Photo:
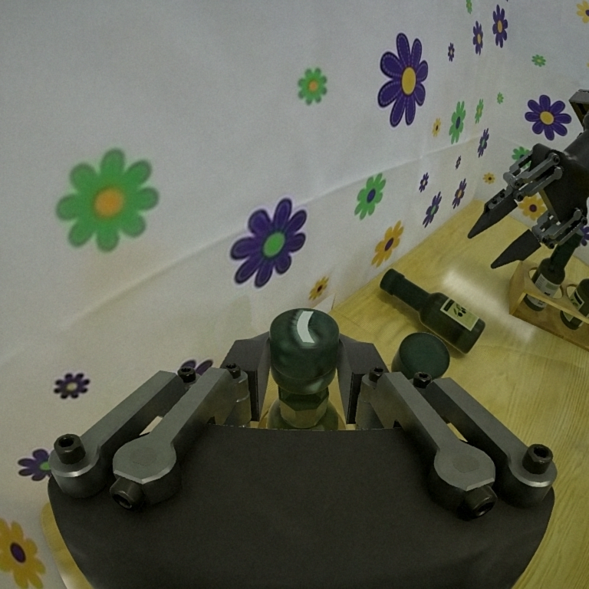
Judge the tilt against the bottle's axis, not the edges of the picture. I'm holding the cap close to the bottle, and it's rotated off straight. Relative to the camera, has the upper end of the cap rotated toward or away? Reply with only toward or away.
away
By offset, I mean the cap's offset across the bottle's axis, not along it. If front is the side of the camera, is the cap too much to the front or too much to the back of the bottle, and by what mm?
Too much to the back, 6 mm.
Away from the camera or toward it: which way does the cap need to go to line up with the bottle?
toward
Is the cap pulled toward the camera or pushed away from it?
pushed
